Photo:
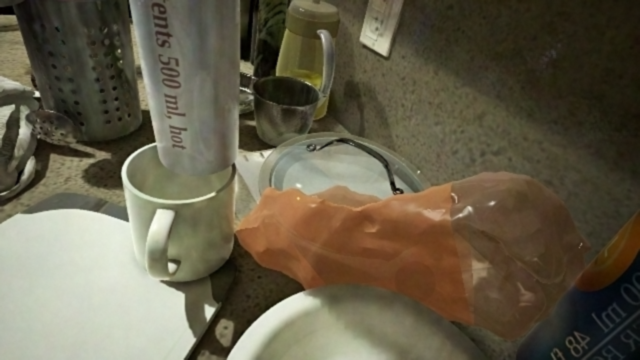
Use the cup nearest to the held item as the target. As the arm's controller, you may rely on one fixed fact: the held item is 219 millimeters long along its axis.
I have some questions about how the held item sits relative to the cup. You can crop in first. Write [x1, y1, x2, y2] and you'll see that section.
[40, 0, 330, 290]
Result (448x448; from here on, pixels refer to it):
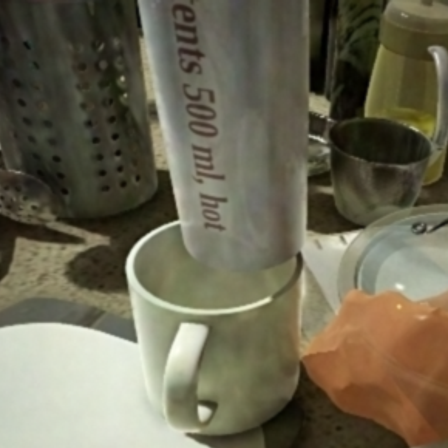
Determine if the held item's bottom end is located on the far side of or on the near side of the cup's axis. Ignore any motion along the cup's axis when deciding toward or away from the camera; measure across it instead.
Far side
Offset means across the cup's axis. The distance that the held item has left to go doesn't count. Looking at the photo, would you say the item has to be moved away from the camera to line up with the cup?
No
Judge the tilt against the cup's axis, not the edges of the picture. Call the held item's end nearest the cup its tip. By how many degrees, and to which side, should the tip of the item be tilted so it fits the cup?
3° to the left
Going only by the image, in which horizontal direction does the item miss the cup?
Rightward
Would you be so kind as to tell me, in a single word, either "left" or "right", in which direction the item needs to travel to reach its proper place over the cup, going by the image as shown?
left
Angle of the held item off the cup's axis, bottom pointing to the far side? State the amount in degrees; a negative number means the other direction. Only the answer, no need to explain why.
+3
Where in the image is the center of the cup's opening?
(218, 259)
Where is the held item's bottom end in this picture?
(246, 234)
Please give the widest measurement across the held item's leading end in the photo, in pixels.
122 px
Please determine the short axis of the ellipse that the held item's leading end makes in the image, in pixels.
71 px
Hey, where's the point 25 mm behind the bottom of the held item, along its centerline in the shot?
(243, 198)
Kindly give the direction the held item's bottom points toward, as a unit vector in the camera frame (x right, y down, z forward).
[-0.14, 0.75, 0.65]
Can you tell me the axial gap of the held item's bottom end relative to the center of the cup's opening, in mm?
3.3 mm
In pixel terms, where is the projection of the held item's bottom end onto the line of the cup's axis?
(218, 254)
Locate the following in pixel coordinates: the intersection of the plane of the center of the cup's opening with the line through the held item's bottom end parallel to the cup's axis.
(246, 238)
